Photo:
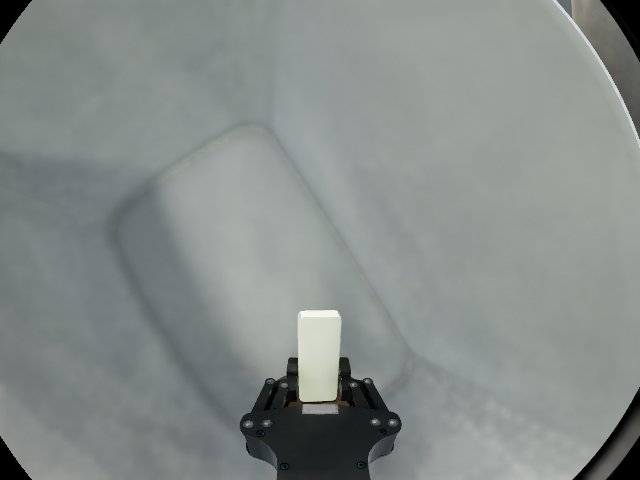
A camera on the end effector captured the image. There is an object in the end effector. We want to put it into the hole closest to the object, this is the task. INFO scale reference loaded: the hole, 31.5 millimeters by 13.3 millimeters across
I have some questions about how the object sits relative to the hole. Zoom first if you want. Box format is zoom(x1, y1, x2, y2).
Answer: zoom(220, 260, 380, 420)
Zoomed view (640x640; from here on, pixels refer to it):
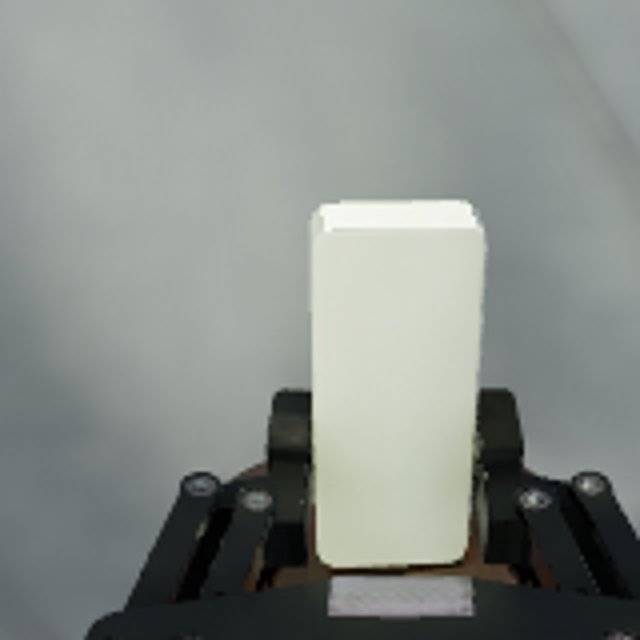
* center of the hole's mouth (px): (399, 550)
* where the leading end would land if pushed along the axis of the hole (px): (391, 560)
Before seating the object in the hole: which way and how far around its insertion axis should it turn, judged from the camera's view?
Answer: counterclockwise 5.1°
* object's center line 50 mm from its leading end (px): (395, 353)
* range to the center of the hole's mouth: 23.0 cm
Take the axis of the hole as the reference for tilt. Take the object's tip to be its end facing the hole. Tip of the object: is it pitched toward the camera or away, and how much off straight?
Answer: Toward, 8.2°
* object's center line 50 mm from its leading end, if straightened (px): (390, 376)
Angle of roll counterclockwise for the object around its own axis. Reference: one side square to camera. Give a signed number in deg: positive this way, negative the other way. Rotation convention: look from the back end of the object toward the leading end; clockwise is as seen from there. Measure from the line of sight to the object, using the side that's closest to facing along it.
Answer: +5.4
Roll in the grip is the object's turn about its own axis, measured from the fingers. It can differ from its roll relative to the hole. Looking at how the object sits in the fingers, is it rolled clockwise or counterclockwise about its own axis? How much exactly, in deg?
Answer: counterclockwise, 3.4 degrees
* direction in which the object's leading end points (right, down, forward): [-0.02, 0.99, 0.13]
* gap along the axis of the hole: 3.7 mm
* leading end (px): (391, 550)
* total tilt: 8.2 degrees
